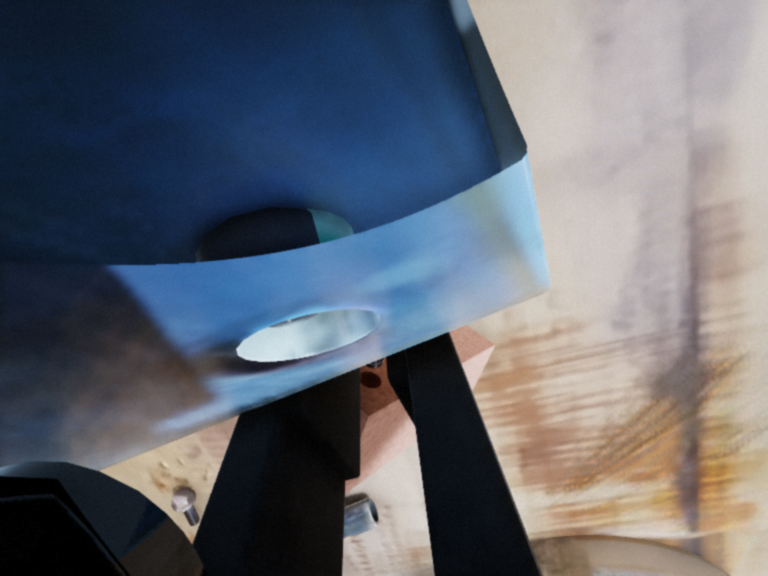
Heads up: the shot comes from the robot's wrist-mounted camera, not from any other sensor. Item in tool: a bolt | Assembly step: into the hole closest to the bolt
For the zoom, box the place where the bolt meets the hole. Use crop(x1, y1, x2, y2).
crop(320, 330, 420, 430)
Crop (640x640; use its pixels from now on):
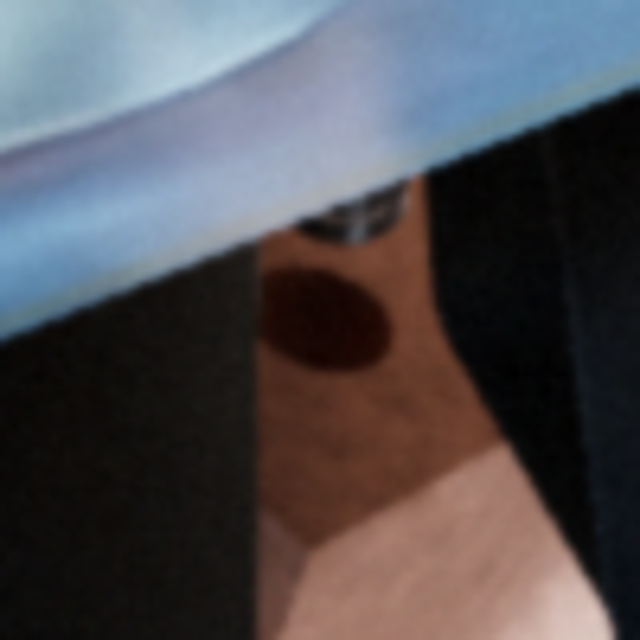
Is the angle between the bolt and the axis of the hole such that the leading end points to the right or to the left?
right
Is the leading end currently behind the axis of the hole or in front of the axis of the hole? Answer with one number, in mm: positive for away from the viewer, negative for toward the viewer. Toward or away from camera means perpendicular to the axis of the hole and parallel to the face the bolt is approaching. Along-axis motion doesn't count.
4
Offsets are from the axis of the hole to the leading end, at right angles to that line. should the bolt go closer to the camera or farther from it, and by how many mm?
closer to the camera, 4 mm
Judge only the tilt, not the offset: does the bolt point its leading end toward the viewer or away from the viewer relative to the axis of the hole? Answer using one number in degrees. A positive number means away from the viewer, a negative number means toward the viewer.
5.7
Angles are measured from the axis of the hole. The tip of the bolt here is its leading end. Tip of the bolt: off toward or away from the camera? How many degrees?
Away, 5.7°
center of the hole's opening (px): (319, 318)
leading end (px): (340, 212)
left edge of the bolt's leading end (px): (274, 199)
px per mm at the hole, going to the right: 24.0
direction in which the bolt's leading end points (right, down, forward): [-0.08, 0.87, 0.49]
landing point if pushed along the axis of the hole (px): (325, 253)
